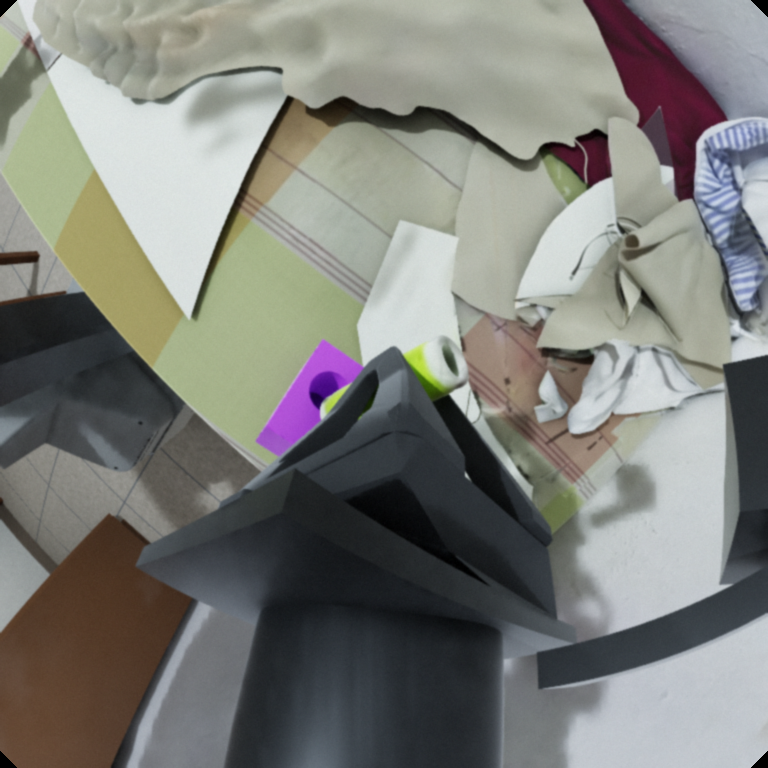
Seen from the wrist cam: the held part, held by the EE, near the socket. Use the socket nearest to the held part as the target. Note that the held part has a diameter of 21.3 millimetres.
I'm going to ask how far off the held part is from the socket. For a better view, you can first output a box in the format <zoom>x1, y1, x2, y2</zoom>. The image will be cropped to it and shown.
<zoom>220, 330, 460, 570</zoom>
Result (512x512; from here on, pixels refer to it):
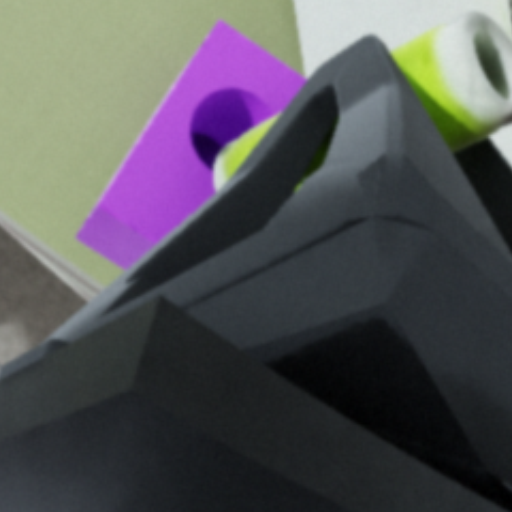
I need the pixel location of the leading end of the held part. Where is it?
[248, 187]
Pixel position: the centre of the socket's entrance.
[235, 133]
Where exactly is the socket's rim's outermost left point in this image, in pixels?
[190, 126]
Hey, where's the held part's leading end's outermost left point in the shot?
[210, 175]
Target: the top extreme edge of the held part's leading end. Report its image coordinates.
[244, 144]
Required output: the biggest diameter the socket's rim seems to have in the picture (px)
95
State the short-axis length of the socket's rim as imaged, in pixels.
86
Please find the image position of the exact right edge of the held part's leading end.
[283, 198]
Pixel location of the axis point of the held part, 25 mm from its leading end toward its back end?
[330, 146]
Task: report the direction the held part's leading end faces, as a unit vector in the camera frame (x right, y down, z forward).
[-0.73, 0.37, 0.58]
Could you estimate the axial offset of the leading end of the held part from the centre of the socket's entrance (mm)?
10.6
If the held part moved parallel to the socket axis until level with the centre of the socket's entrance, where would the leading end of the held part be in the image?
[233, 196]
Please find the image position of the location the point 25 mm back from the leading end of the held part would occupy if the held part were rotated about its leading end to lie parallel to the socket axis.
[290, 159]
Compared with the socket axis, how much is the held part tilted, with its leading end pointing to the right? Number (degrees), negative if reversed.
-22
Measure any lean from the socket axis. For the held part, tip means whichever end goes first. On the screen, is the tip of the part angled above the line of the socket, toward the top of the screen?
No
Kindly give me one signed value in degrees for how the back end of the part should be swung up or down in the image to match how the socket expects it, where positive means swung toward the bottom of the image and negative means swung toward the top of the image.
+10°
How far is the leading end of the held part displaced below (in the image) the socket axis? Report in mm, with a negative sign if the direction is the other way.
15.2
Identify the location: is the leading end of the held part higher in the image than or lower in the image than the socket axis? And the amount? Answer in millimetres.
15.2 mm lower
